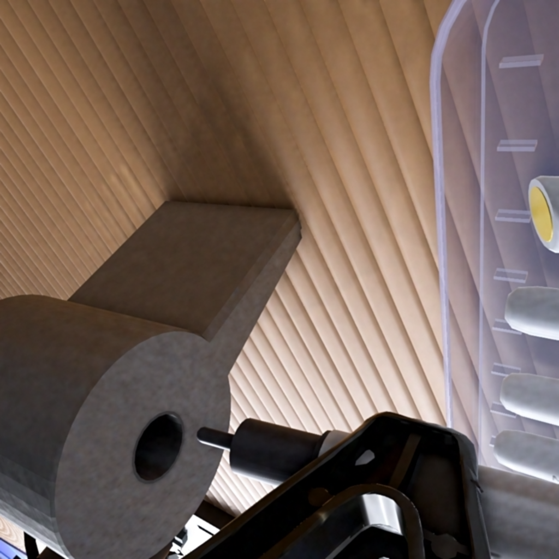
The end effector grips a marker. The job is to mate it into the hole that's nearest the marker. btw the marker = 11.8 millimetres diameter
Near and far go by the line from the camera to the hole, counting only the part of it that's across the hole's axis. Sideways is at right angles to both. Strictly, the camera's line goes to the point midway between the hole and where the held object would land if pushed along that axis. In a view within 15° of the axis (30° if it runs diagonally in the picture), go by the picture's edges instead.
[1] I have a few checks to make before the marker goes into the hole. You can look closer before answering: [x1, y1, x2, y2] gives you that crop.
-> [30, 249, 340, 559]
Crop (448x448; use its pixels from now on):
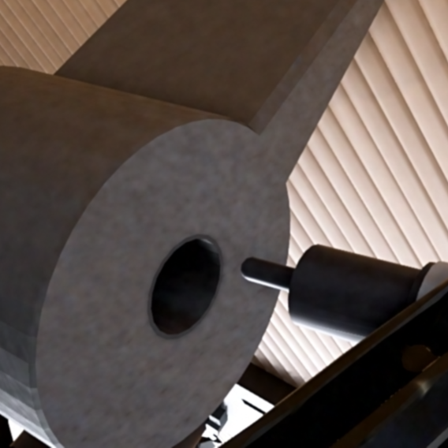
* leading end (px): (242, 265)
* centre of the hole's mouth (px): (187, 286)
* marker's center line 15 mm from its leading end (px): (352, 296)
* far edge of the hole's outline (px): (214, 295)
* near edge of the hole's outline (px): (157, 275)
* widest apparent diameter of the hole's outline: 102 px
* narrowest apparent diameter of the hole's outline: 59 px
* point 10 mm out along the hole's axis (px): (246, 310)
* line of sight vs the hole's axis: 52°
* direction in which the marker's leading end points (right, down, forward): [-0.89, -0.09, 0.46]
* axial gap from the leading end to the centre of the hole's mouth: 1.01 cm
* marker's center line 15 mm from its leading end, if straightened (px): (346, 304)
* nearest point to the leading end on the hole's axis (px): (246, 310)
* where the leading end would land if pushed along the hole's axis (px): (182, 243)
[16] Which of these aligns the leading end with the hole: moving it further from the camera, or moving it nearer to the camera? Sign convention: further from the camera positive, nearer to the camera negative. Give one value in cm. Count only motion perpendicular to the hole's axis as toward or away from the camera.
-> 0.44
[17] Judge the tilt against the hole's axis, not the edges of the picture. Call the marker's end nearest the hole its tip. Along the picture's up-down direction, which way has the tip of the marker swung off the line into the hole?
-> Downward
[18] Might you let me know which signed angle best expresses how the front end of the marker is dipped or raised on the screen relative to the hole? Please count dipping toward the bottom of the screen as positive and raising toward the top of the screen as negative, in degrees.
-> +4°
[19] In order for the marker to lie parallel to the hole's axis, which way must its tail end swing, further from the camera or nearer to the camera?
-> nearer
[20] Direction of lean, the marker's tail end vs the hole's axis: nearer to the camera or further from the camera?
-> further
